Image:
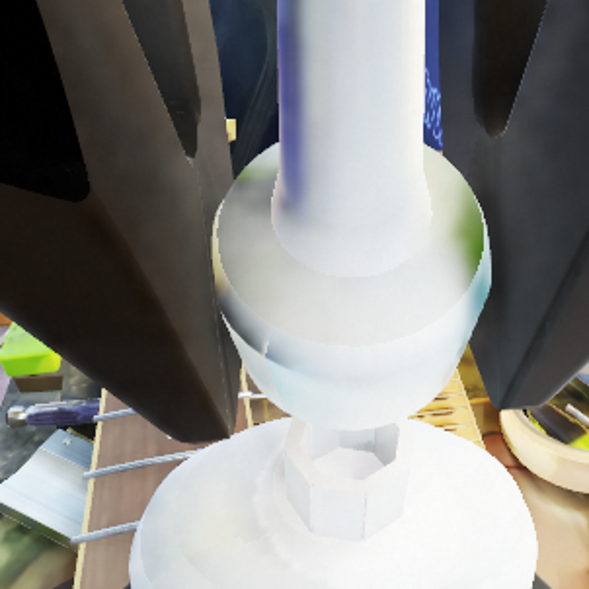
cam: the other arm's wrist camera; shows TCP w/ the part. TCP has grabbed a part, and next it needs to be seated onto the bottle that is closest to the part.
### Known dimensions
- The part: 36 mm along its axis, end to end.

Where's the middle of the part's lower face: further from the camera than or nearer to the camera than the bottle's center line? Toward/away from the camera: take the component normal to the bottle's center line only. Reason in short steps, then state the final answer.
Lower end at (352, 317), bottle at (350, 436)
Gap along the axis ≈ 16.8 mm
Pushed straight on, it lands at (346, 458)
Its miss has a component of 22.1 px nearer to the camera
Scale that way ≈ 9.1 px/mm
Offset = 22.1 / 9.1 = 2.4 mm
=> nearer
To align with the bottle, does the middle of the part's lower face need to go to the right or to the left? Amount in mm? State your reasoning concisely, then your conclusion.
Lower end at (352, 317), bottle at (350, 436)
Gap along the axis ≈ 16.8 mm
Pushed straight on, it lands at (346, 458)
Its miss has a component of 2.6 px to the left
Scale that way ≈ 10.98 px/mm
Offset = 2.6 / 10.98 = 0.2 mm
=> 0.2 mm right
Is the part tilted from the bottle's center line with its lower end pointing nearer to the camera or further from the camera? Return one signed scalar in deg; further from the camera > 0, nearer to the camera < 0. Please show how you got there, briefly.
If it were straight, the part would be seen about 49° from end-on
It's seen about 26° from end-on
Its top leans 49 - 26 = 23° nearer to the camera, so its lower end points further from the camera
=> 23
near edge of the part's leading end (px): (348, 430)
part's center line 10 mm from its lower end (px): (351, 239)
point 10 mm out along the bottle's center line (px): (353, 360)
